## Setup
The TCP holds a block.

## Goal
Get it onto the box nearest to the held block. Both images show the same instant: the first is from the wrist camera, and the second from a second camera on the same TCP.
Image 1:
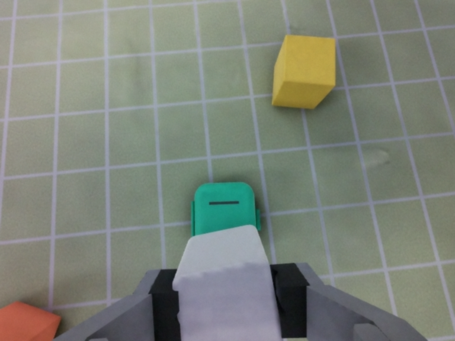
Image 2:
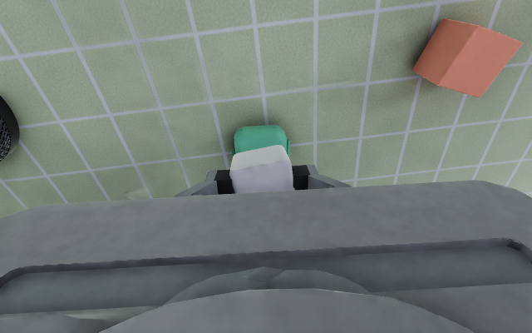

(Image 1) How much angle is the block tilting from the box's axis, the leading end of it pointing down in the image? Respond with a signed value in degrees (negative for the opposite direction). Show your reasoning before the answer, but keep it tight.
Leading end at [227, 263]
30 mm back along its center line: [230, 306]
If it were straight, that would be at [227, 288]
The difference has a component of 19.4 px down in the image
At about 3.31 px/mm, that's 19.4 / 3.31 = 5.9 mm
Its tail end leans asin(5.9 / 30) = 11° that way, so its leading end points up in the image
=> -11

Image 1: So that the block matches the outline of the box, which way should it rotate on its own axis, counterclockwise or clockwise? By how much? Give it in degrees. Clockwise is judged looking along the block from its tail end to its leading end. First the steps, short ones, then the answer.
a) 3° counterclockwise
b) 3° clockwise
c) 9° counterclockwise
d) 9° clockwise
Across its leading end, its midline runs from [192, 270] to [261, 256]
Matched to the box, that would run from [191, 265] to [262, 261]
So it's rolled about 9° counterclockwise
=> d

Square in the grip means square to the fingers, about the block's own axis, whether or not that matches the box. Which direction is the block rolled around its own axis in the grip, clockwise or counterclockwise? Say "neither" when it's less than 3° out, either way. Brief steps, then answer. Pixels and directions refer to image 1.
Across its leading end, its midline runs from [192, 270] to [261, 256]
Square in the fingers, that would run from [191, 264] to [262, 261]
So it's rolled about 9° counterclockwise
=> counterclockwise

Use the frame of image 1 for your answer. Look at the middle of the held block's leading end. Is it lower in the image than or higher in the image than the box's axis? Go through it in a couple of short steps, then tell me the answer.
Leading end at [227, 263], box at [224, 222]
Gap along the axis ≈ 32.3 mm
Pushed straight on, it lands at [227, 248]
Its miss has a component of 26.3 px down in the image
Scale that way ≈ 1.64 px/mm
Offset = 26.3 / 1.64 = 16.0 mm
=> lower

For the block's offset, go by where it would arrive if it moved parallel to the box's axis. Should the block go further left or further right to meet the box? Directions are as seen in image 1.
left

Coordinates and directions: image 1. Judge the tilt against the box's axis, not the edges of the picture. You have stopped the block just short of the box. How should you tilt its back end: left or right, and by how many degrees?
Left, 2°

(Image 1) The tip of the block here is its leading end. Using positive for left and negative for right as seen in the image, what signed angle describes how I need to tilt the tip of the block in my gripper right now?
-2°
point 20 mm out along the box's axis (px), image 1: [224, 225]
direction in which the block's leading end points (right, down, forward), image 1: [-0.04, -0.03, 1.00]
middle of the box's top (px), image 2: [262, 161]
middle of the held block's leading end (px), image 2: [262, 170]
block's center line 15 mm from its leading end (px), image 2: [262, 181]
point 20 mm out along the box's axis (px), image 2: [263, 177]
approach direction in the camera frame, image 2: [-0.06, -0.59, 0.80]
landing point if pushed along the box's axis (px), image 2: [260, 144]
